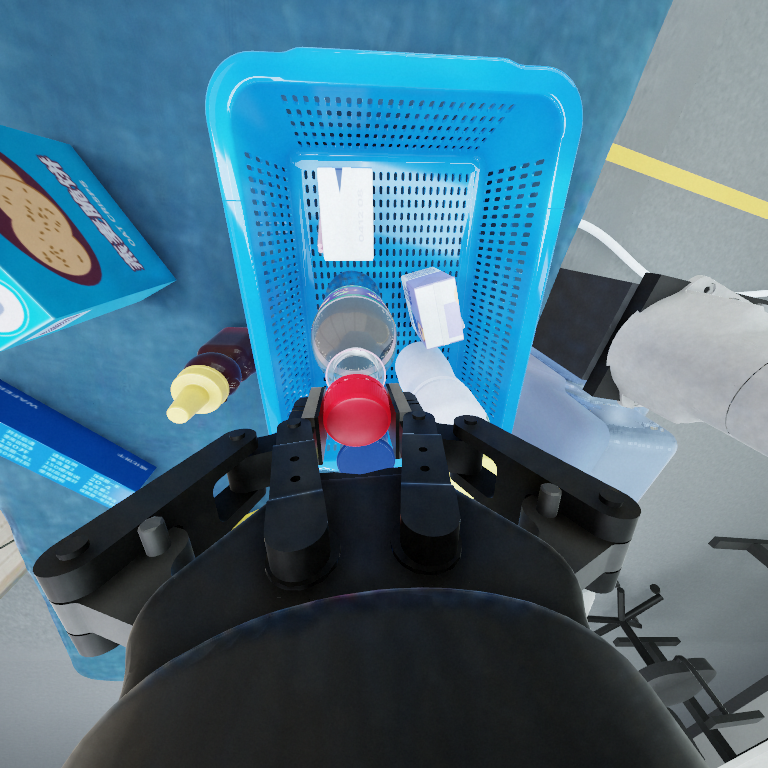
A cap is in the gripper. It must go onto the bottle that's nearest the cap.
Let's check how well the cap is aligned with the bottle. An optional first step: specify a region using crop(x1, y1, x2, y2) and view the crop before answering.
crop(300, 330, 400, 430)
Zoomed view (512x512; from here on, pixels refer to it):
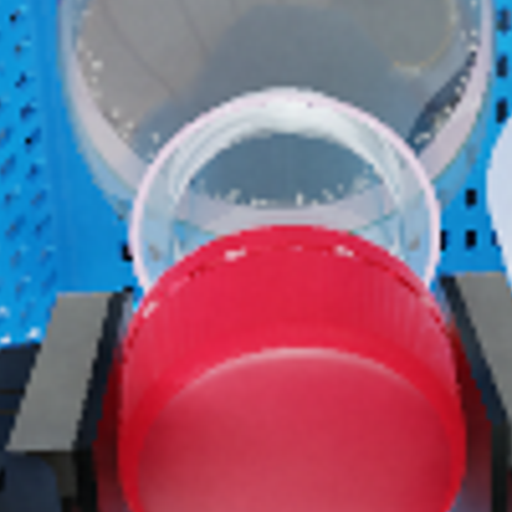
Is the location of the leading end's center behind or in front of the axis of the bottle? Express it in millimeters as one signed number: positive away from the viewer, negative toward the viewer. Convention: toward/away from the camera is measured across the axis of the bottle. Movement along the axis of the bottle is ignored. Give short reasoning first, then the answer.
Leading end at (287, 364), bottle at (290, 313)
Gap along the axis ≈ 7.7 mm
Pushed straight on, it lands at (286, 325)
Its miss has a component of 11.0 px away from the viewer
Scale that way ≈ 8.96 px/mm
Offset = 11.0 / 8.96 = 1.2 mm
Answer: 1.2
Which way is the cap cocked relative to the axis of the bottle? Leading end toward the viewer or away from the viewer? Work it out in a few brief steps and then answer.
Leading end at (287, 364)
10 mm back along its center line: (292, 428)
If it were straight, that would be at (289, 420)
The difference has a component of 8.4 px away from the viewer
At about 9.58 px/mm, that's 8.4 / 9.58 = 0.9 mm
Its rear end leans asin(0.9 / 10) = 5° that way, so its leading end points toward the viewer
Answer: Toward
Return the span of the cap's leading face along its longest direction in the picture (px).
326
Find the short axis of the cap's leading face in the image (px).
265
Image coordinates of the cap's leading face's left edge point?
(123, 373)
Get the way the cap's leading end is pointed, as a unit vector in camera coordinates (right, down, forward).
[-0.12, -0.53, 0.84]
